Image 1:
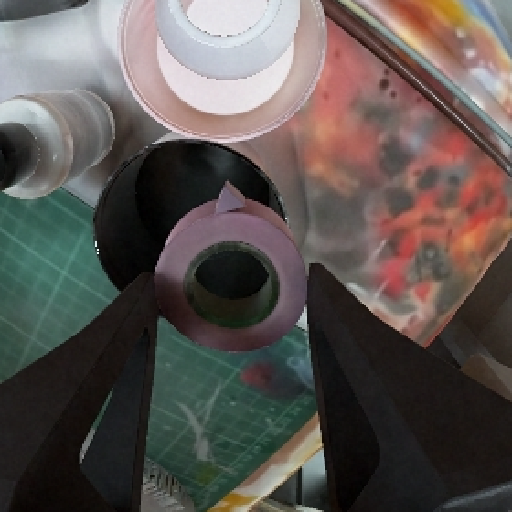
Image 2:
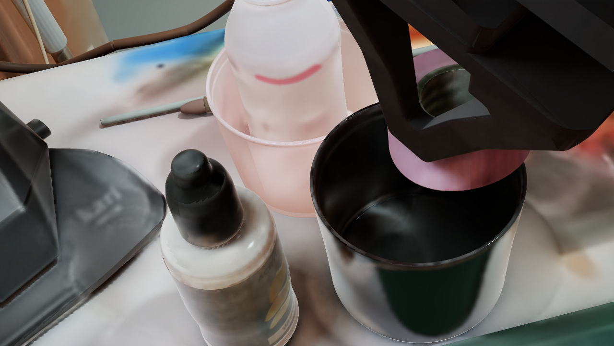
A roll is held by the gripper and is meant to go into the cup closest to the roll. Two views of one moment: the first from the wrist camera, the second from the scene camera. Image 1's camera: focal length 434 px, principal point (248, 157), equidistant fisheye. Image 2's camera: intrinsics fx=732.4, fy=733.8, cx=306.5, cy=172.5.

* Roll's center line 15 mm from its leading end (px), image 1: (230, 281)
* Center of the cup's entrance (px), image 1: (189, 239)
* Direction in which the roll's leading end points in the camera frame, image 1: [-0.03, -0.09, 1.00]

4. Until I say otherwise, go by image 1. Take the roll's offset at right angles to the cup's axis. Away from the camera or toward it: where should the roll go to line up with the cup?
Toward it

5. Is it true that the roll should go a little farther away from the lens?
No
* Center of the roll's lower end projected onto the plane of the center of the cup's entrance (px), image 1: (231, 254)
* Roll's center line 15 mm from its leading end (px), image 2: (456, 101)
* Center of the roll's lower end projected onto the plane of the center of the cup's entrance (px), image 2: (457, 155)
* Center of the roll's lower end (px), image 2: (458, 138)
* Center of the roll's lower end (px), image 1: (231, 264)
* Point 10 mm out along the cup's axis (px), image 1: (185, 251)
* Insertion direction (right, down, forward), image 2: [0.12, 0.62, 0.78]

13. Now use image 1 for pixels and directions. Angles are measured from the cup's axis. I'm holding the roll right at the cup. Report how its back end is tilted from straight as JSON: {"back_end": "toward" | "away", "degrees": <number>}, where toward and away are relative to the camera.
{"back_end": "toward", "degrees": 6}

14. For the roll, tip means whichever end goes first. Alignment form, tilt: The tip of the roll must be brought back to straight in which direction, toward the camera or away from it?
The tip must be brought back 6° toward the camera.
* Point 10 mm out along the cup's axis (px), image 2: (415, 152)
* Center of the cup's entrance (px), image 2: (415, 173)

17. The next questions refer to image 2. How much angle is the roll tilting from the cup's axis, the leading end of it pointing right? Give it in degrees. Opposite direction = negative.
+5

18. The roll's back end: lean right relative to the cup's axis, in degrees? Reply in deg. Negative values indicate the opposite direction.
-5
